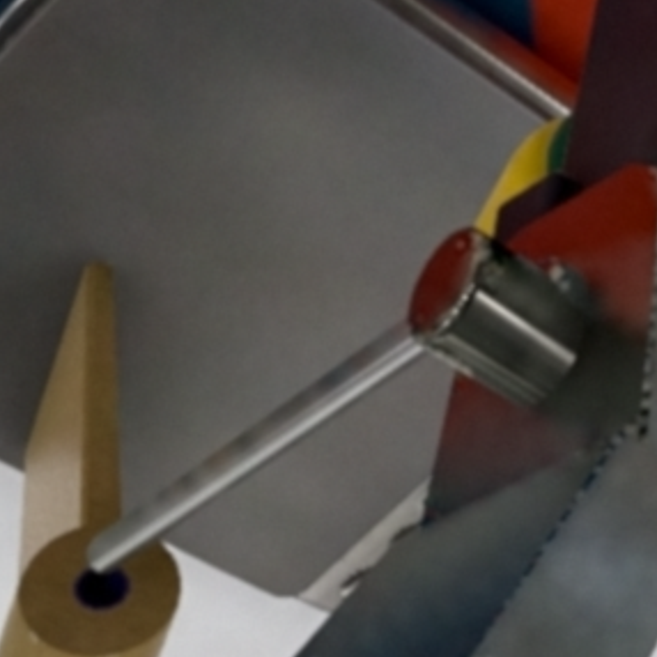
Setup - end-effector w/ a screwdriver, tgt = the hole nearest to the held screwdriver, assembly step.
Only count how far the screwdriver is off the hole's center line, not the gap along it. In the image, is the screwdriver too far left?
Yes
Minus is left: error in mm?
-1.2 mm
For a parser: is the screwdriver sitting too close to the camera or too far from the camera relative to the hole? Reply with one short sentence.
It is too close to the camera.
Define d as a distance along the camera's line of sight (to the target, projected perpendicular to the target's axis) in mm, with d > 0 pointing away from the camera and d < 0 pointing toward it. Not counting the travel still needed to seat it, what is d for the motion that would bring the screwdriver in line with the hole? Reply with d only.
1.1
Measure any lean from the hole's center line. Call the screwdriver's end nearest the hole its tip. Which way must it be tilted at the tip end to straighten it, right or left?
right
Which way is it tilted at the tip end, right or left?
left
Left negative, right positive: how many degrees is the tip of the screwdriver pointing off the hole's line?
-21.0°
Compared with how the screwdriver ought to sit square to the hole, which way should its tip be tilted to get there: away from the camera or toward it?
Toward it
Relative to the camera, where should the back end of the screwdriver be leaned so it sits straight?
Away from the camera
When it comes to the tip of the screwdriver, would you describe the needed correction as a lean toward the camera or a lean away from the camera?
Toward
